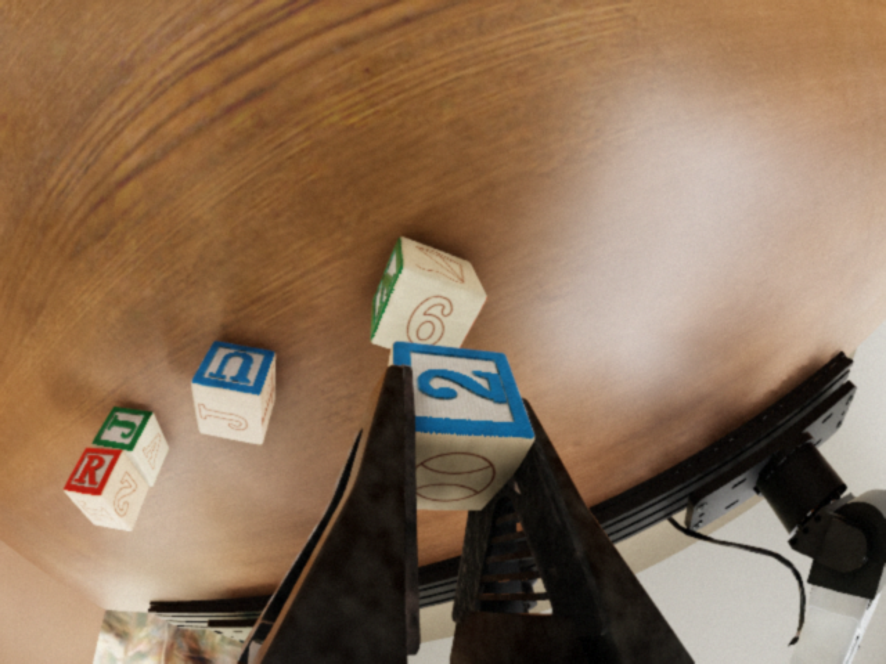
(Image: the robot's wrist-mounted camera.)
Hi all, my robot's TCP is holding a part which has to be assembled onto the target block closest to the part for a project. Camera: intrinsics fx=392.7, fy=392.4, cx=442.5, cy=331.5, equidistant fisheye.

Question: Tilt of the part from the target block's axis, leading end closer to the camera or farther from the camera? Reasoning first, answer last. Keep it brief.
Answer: If it were straight, the part would be seen about 41° from end-on
It's seen about 43° from end-on
Its back end leans 43 - 41 = 2° farther from the camera, so its leading end points closer to the camera
So: closer
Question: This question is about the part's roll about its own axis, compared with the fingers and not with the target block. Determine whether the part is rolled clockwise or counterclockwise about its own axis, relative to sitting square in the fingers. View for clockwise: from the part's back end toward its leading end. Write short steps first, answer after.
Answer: Across its leading end, its midline runs from (384, 382) to (491, 392)
Square in the fingers, that would run from (387, 374) to (487, 400)
So it's rolled about 12° counterclockwise
So: counterclockwise
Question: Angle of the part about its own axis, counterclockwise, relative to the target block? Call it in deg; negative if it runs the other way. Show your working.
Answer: Across its leading end, its midline runs from (384, 382) to (491, 392)
Matched to the target block, that would run from (387, 373) to (486, 400)
So it's rolled about 13° counterclockwise
So: 13
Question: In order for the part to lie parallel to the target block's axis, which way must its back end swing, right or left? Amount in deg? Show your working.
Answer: Leading end at (439, 388)
30 mm back along its center line: (451, 478)
If it were straight, that would be at (456, 475)
The difference has a component of 5.0 px left
At about 4.54 px/mm, that's 5.0 / 4.54 = 1.1 mm
Its back end leans asin(1.1 / 30) = 2° that way, so its leading end points right
So: right, 2°
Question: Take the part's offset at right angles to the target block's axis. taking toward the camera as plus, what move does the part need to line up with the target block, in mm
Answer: +5.5 mm
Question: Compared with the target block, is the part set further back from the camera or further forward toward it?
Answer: Further back
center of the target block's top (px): (428, 321)
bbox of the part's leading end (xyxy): [378, 337, 507, 428]
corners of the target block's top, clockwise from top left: (402, 265), (489, 297), (450, 368), (369, 344)
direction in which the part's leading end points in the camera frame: [-0.10, -0.56, 0.82]
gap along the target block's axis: 27.1 mm
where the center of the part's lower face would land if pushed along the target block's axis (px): (429, 335)
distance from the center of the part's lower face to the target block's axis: 5.5 mm
